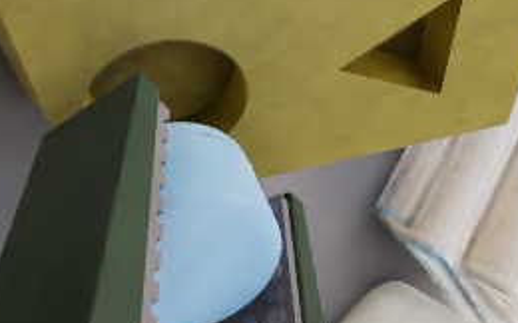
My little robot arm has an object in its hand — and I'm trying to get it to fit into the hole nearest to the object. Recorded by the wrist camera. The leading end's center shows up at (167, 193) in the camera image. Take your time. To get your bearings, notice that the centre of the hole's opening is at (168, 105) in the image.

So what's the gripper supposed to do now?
Swing the object's rear end 5.2° to the left and 10.6° away from the viewer, pivoting on its leading end. Shift the object 3 mm to the right and 5 mm toward the viewer. Then guide it straight in.
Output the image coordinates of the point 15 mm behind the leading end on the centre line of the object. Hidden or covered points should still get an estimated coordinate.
(185, 254)
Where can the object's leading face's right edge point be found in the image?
(249, 172)
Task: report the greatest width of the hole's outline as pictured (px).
165 px
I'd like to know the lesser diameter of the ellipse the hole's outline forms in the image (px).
118 px
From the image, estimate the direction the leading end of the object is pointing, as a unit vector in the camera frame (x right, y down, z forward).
[-0.27, -0.52, 0.81]
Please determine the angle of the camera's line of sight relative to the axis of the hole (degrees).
44.5°
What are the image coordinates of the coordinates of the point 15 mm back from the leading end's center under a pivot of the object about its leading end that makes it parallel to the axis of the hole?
(179, 266)
